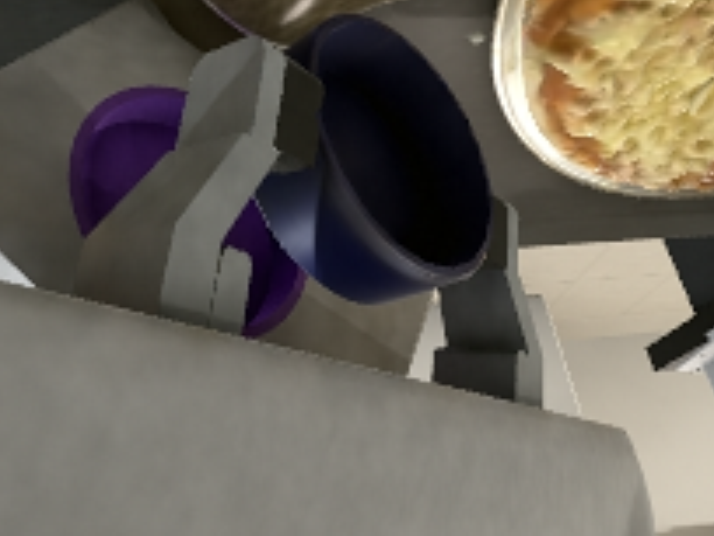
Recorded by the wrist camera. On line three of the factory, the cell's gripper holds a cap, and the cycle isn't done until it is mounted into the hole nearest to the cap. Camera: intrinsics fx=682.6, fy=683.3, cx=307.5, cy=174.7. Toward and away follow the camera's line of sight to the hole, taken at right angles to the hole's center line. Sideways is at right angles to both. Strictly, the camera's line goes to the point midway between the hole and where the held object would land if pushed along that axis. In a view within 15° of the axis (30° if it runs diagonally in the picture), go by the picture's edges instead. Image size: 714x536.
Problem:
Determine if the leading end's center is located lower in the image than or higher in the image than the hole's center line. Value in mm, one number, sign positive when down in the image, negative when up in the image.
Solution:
+12.9

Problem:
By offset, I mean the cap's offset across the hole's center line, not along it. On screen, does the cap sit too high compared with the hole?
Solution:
No

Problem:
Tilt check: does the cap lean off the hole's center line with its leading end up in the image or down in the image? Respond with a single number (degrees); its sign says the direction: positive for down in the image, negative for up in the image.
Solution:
-5

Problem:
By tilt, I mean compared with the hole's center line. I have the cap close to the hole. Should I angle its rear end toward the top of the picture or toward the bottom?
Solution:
Top

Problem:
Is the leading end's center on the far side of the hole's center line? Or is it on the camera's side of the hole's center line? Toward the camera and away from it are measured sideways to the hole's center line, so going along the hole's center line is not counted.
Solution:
Far side

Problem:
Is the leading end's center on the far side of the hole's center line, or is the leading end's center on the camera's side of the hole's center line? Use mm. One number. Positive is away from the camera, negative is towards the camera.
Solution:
+4.7
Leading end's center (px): [338, 178]
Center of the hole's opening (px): [203, 205]
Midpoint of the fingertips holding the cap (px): [384, 136]
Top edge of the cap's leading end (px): [268, 66]
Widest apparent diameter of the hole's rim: 259 px
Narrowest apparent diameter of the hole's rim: 187 px
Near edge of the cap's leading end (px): [268, 235]
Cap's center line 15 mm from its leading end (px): [392, 149]
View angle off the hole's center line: 45°
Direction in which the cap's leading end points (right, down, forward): [-0.69, 0.38, 0.61]
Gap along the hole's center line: 32.8 mm
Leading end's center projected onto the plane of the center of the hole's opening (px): [246, 240]
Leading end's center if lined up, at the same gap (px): [292, 136]
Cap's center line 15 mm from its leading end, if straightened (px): [389, 143]
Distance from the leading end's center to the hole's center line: 13.7 mm
